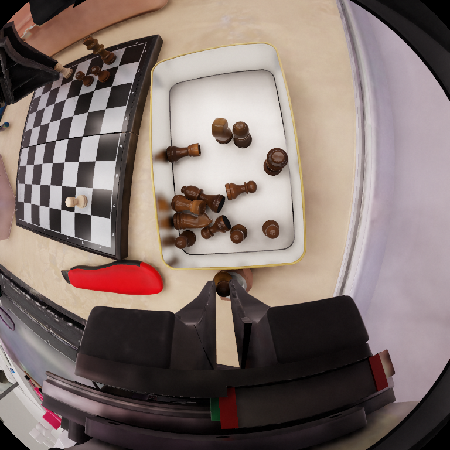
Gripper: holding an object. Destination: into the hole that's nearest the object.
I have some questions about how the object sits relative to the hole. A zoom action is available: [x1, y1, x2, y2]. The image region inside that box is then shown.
[180, 230, 280, 330]
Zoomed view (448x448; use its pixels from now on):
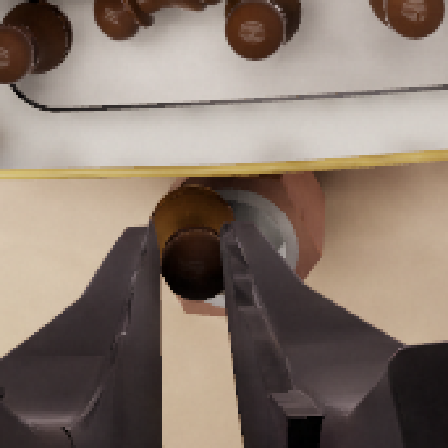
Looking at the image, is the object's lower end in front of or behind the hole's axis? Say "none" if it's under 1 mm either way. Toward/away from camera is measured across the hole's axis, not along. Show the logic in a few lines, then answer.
Leading end at (191, 224), hole at (231, 250)
Gap along the axis ≈ 6.2 mm
Pushed straight in, it lands at (196, 212)
Its miss has a component of 25.2 px toward the viewer
Scale that way ≈ 4.65 px/mm
Offset = 25.2 / 4.65 = 5.4 mm
So: in front
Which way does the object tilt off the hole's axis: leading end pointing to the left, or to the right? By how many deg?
left, 9°
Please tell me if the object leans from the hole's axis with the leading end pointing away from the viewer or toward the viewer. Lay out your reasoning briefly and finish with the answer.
Leading end at (191, 224)
20 mm back along its center line: (196, 259)
If it were straight, that would be at (173, 269)
The difference has a component of 15.5 px toward the viewer
At about 5.29 px/mm, that's 15.5 / 5.29 = 2.9 mm
Its rear end leans asin(2.9 / 20) = 8° that way, so its leading end points away from the viewer
So: away
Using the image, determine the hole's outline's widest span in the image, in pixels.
106 px
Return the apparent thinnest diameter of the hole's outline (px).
95 px
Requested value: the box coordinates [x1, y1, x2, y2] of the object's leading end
[150, 183, 233, 263]
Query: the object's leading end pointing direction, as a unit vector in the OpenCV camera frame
[-0.05, -0.03, 1.00]
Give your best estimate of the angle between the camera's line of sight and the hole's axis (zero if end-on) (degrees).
25°
